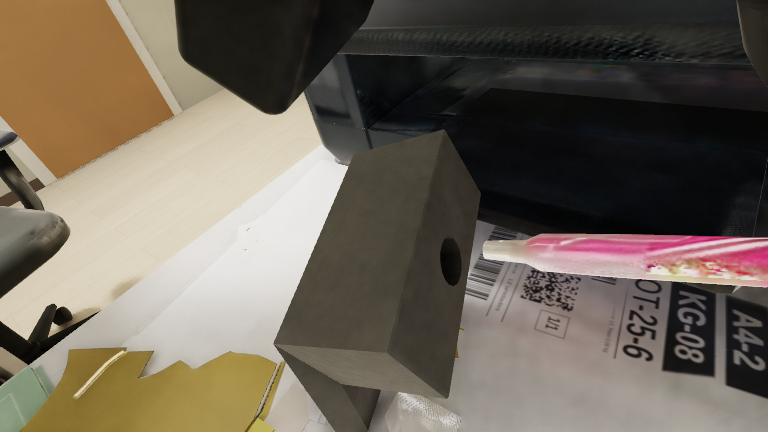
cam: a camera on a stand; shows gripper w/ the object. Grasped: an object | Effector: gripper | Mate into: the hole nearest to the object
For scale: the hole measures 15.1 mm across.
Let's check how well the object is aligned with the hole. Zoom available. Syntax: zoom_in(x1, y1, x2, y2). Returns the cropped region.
zoom_in(420, 150, 670, 400)
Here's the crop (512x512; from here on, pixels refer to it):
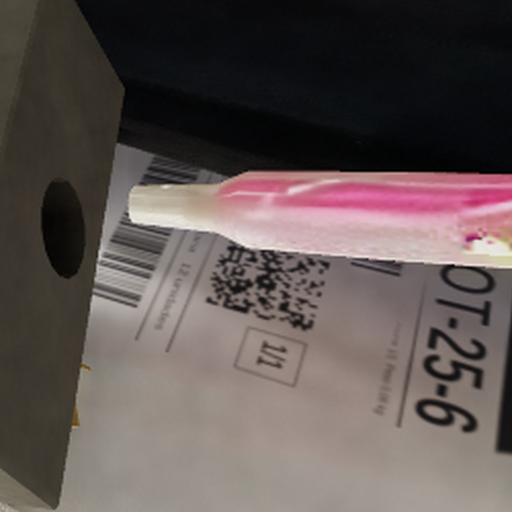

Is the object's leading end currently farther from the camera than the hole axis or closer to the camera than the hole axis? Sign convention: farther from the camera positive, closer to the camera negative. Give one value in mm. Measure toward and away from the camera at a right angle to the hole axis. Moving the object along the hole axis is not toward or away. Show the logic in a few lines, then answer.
Leading end at [135, 204], hole at [64, 227]
Gap along the axis ≈ 12.7 mm
Pushed straight in, it lands at [53, 211]
Its miss has a component of 9.2 px closer to the camera
Scale that way ≈ 2.88 px/mm
Offset = 9.2 / 2.88 = 3.2 mm
Final answer: -3.2

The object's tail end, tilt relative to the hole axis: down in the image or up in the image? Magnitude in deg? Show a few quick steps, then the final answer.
Leading end at [135, 204]
30 mm back along its center line: [378, 215]
If it were straight, that would be at [377, 184]
The difference has a component of 30.9 px down in the image
At about 8.49 px/mm, that's 30.9 / 8.49 = 3.6 mm
Its tail end leans asin(3.6 / 30) = 7° that way, so its leading end points up in the image
Final answer: Down, 7 deg

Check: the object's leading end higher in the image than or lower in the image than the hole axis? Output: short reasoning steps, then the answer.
Leading end at [135, 204], hole at [64, 227]
Gap along the axis ≈ 12.7 mm
Pushed straight in, it lands at [53, 211]
Its miss has a component of 17.1 px up in the image
Scale that way ≈ 6.7 px/mm
Offset = 17.1 / 6.7 = 2.6 mm
Final answer: Higher

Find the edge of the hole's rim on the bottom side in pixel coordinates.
[69, 279]

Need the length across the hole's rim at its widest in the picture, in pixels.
101 px

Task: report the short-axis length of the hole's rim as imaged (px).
43 px

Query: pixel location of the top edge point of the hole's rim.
[59, 177]

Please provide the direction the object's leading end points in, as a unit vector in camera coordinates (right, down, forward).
[-0.80, 0.01, 0.60]

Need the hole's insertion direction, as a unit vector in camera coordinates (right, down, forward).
[-0.82, 0.13, 0.56]

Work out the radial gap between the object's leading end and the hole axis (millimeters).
4.1 mm
